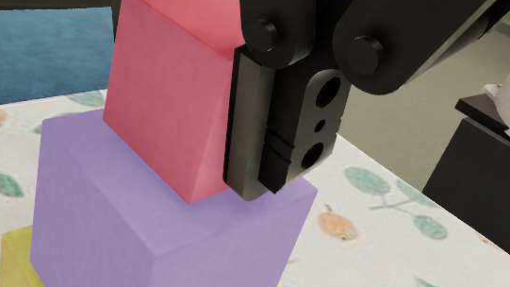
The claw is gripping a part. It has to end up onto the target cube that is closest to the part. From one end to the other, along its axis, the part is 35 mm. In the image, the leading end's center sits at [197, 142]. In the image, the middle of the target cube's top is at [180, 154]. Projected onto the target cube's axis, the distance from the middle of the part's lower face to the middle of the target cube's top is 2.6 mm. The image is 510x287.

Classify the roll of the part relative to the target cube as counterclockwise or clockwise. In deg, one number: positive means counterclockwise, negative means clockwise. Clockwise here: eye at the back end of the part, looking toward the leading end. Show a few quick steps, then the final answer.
Across its leading end, its midline runs from [156, 107] to [244, 184]
Matched to the target cube, that would run from [158, 107] to [242, 184]
So it's rolled about 2° counterclockwise
=> 2

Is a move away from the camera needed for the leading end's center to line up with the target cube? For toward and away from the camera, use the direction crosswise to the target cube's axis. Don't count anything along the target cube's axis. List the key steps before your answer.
Leading end at [197, 142], target cube at [180, 154]
Gap along the axis ≈ 2.6 mm
Pushed straight on, it lands at [194, 151]
Its miss has a component of 6.4 px away from the camera
Scale that way ≈ 2.25 px/mm
Offset = 6.4 / 2.25 = 2.8 mm
=> no

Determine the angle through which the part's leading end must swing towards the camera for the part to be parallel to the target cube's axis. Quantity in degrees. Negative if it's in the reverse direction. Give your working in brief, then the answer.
Leading end at [197, 142]
30 mm back along its center line: [227, 32]
If it were straight, that would be at [227, 32]
The difference has a component of 0.4 px towards the camera
At about 1.64 px/mm, that's 0.4 / 1.64 = 0.2 mm
Its back end leans asin(0.2 / 30) = 0° that way
=> 0
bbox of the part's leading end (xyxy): [101, 96, 292, 206]
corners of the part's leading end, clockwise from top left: [101, 120], [203, 96], [292, 165], [188, 206]
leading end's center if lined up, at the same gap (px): [182, 145]
